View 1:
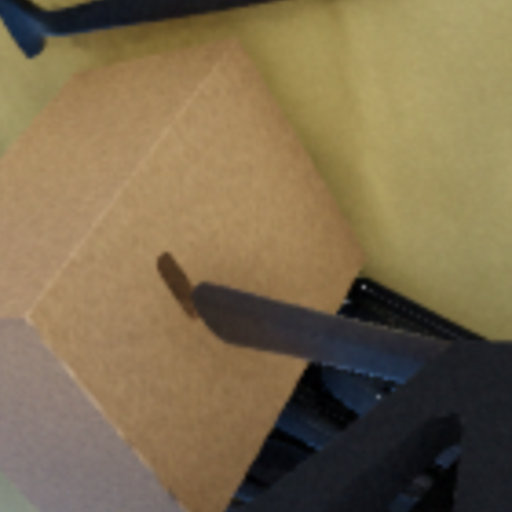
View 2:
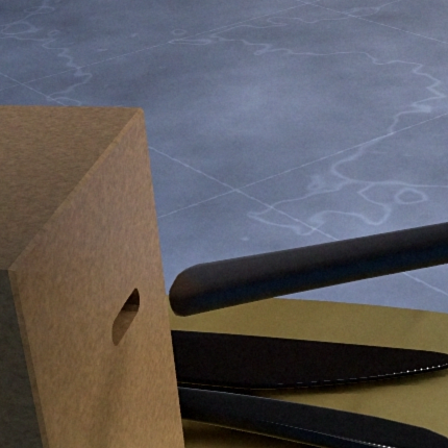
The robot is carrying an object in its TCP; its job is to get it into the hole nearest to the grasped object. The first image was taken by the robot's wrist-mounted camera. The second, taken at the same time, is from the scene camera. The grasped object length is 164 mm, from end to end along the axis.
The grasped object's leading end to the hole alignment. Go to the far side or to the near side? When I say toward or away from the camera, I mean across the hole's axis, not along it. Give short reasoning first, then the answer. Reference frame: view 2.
View 2: leading end at (177,292), hole at (126,316)
View 1: leading end at (209,311), hole at (180,286)
Let g be the gap along the axis, d the offset away from view 2's camera, and s the offset downward in view 2
s ≈ -4.4 mm
In view 2 it looks 8.0 mm out along the axis: 0.95 g + 0.32 d = 8.0
In view 1 it looks 4.3 mm across the axis (down is positive): -0.98 d - 0.22 s = 4.3
Solving: g = 9.6 mm, d = -3.4 mm
So: far side
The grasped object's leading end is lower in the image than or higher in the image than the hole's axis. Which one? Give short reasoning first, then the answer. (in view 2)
Leading end at (177,292), hole at (126,316)
Gap along the axis ≈ 9.7 mm
Pushed straight in, it lands at (120,289)
Its miss has a component of 26.5 px toward the top of the picture
Scale that way ≈ 6.06 px/mm
Offset = 26.5 / 6.06 = 4.4 mm
So: higher
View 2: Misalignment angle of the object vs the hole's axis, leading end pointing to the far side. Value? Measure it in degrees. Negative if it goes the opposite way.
7
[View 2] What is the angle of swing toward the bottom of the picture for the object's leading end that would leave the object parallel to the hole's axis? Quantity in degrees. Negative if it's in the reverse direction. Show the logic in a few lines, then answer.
Leading end at (177,292)
30 mm back along its center line: (355,260)
If it were straight, that would be at (361,301)
The difference has a component of 40.3 px toward the top of the picture
At about 6.49 px/mm, that's 40.3 / 6.49 = 6.2 mm
Its rear end leans asin(6.2 / 30) = 12° that way, so its leading end points toward the bottom of the picture
So: -12
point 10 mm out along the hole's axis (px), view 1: (223,284)
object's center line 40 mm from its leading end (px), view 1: (378,352)
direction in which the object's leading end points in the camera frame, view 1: [-0.65, -0.06, 0.76]
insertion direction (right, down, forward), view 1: [-0.77, 0.09, 0.63]
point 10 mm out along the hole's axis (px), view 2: (183,319)
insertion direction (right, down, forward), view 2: [-0.97, -0.06, 0.23]
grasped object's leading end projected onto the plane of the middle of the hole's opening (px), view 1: (167,312)
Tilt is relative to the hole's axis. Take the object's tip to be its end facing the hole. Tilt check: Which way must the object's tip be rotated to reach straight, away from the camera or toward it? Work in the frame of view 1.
The tip must be rotated 10° toward the camera.
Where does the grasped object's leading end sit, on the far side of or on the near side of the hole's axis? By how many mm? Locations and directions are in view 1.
near side, 3.4 mm
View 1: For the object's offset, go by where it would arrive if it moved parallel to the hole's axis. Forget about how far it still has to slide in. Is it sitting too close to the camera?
Yes
